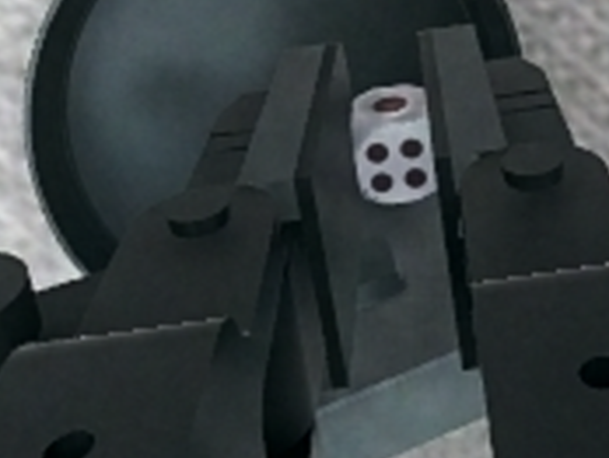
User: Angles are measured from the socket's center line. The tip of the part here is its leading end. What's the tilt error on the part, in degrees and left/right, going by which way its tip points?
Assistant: 8° left
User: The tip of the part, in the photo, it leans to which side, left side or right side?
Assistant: left
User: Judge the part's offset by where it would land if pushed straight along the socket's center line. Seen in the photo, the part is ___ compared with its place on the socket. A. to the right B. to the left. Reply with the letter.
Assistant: A
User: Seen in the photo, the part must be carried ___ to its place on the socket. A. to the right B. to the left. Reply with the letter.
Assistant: B
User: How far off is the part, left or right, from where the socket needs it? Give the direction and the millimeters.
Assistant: 10 mm right
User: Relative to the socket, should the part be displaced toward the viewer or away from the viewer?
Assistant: Toward the viewer
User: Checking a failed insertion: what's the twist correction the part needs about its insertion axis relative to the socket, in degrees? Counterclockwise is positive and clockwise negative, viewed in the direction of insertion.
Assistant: 13°
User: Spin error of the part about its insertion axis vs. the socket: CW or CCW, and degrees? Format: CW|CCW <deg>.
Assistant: CW 13
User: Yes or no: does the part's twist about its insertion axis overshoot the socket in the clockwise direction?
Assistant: Yes
